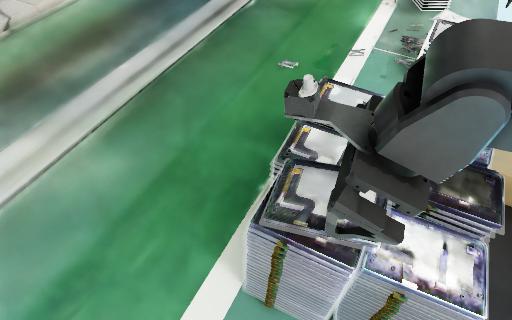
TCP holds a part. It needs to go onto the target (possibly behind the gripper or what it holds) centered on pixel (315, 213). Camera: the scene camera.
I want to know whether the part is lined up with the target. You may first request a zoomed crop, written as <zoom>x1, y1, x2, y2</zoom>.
<zoom>180, 40, 460, 320</zoom>
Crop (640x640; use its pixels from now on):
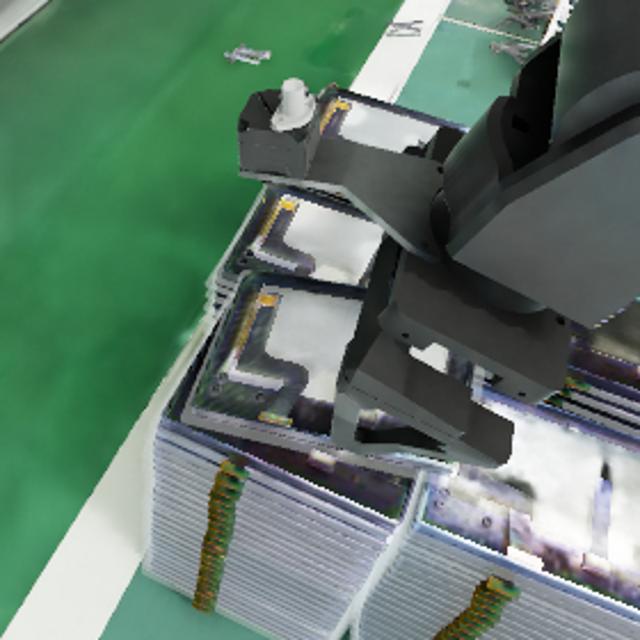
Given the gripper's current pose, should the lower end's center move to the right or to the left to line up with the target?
Left
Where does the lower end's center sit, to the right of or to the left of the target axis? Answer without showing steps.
Right
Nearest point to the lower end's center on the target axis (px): [314, 375]
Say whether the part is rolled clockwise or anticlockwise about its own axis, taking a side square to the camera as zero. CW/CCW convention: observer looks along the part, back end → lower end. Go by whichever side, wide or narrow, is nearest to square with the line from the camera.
Clockwise
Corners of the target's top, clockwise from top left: [235, 291], [453, 375], [402, 527], [158, 416]
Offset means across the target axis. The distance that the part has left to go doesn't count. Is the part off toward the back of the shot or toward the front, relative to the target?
Toward the back
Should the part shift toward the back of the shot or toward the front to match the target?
Toward the front
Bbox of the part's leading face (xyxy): [178, 269, 494, 492]
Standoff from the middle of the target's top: 17.7 mm
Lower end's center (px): [339, 365]
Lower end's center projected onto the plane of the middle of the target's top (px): [332, 386]
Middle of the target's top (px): [309, 395]
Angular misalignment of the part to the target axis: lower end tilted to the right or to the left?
Right
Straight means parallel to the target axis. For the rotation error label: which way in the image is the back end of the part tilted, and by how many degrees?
Left, 10°
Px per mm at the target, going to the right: 2.1
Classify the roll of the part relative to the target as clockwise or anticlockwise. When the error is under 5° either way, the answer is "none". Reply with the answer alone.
Anticlockwise
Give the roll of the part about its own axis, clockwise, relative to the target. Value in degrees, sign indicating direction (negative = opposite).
-6
